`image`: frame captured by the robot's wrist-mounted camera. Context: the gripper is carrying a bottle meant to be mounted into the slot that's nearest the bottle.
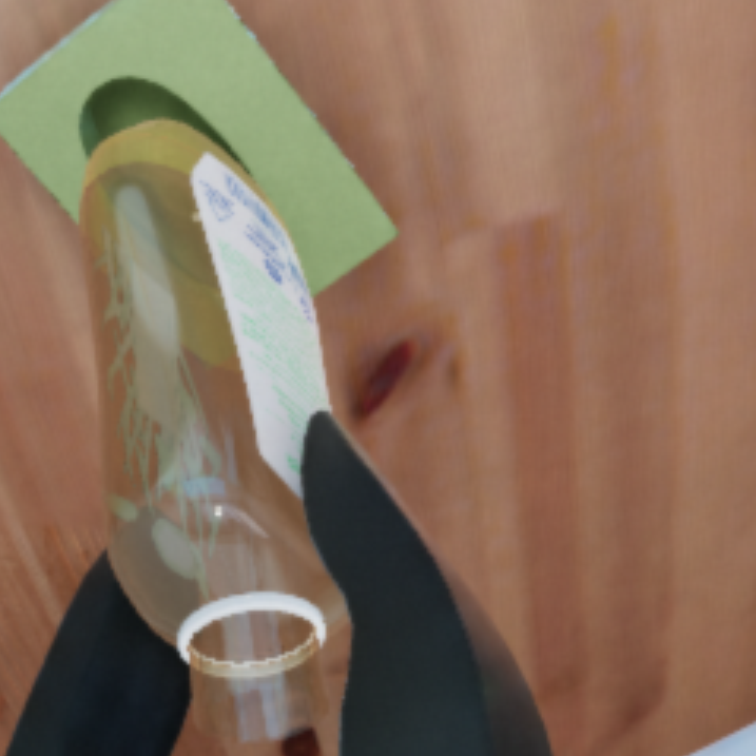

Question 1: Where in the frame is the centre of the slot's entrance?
(181, 187)
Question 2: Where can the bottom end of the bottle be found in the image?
(196, 212)
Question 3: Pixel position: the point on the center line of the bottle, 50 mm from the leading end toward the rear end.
(210, 334)
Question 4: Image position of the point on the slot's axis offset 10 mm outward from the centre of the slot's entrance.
(181, 197)
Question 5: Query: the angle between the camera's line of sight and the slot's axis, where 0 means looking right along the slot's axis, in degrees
16 degrees
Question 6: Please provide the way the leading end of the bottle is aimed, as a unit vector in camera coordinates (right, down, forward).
[-0.10, -0.62, 0.77]
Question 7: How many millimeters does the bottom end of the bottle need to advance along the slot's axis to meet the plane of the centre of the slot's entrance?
Can't tell exactly at this size: probably 22 to 51 mm. A closer look would help.
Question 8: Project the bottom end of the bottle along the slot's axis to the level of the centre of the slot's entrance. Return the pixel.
(193, 180)
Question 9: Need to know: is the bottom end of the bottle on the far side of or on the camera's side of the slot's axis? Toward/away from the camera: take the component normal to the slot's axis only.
camera's side
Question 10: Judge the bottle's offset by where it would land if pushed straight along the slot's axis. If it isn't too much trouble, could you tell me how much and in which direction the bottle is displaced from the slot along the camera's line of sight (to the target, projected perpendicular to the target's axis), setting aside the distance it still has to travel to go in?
1.9 mm toward the camera
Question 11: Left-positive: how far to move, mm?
3.8 mm
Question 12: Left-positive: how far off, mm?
-3.8 mm
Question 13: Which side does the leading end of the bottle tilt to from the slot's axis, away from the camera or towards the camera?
towards
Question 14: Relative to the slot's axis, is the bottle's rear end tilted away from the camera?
yes
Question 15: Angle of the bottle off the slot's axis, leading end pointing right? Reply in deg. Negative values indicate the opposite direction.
-1
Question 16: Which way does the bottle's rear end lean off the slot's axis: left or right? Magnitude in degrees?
right, 1 degree
